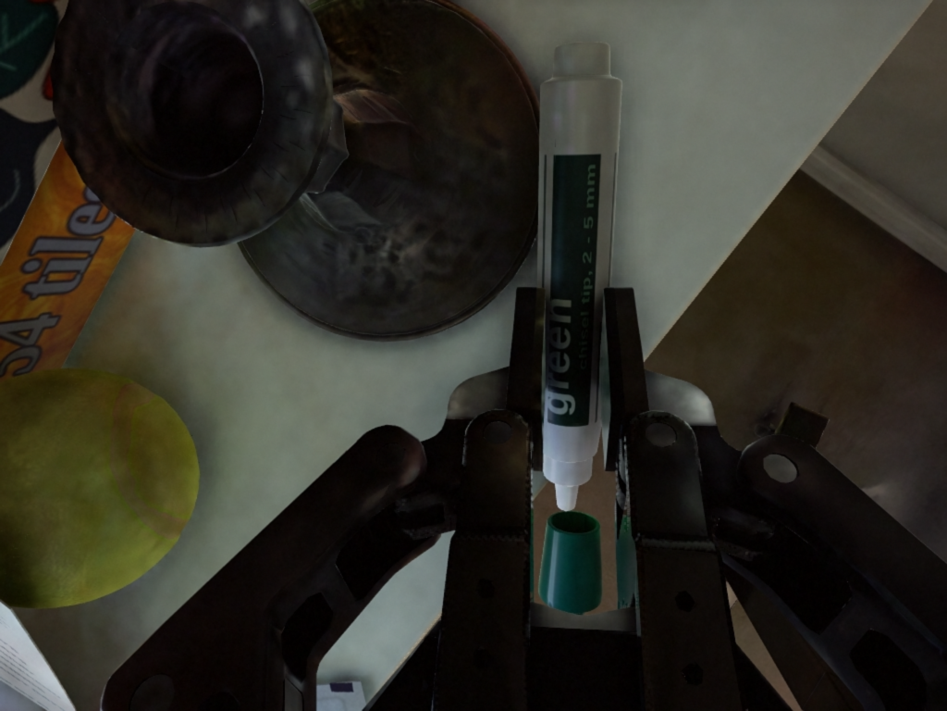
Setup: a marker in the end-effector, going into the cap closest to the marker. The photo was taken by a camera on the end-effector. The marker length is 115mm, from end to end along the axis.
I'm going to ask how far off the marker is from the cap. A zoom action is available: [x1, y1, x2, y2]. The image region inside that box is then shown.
[470, 380, 650, 560]
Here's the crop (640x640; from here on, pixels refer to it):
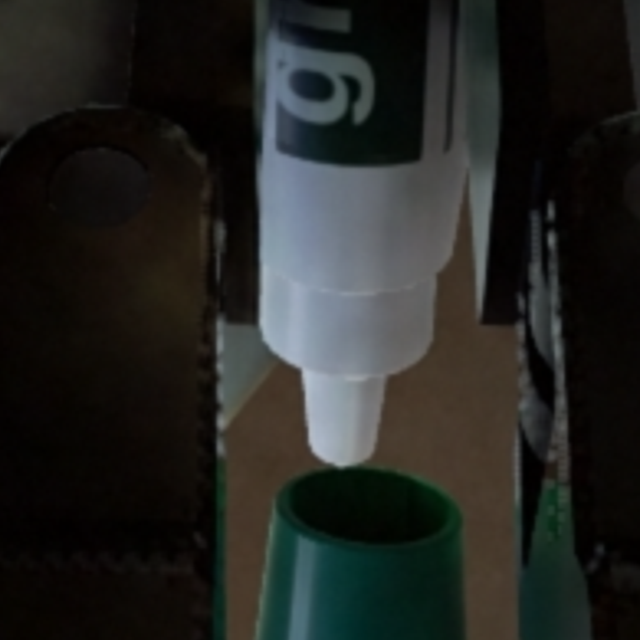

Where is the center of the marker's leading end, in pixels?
(341, 467)

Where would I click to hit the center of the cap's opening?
(368, 505)

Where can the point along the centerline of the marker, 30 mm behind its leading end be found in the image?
(353, 123)

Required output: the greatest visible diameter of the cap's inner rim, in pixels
165 px

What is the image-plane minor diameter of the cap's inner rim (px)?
74 px

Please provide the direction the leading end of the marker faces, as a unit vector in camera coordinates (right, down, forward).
[0.03, 0.93, 0.36]

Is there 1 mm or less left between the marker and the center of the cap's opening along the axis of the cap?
No

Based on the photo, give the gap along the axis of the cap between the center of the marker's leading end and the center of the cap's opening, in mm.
5.5 mm

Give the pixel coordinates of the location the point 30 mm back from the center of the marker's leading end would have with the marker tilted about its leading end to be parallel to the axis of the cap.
(359, 96)

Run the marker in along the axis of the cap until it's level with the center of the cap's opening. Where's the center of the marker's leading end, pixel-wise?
(338, 531)

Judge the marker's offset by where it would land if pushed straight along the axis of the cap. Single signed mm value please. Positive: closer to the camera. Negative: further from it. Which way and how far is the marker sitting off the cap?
5.1

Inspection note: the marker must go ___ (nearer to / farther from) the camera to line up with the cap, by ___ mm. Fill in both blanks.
Farther from, 5.1 mm

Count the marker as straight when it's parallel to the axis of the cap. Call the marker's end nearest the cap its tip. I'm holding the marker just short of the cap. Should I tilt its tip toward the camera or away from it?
Toward the camera.

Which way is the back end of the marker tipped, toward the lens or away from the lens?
Toward the lens
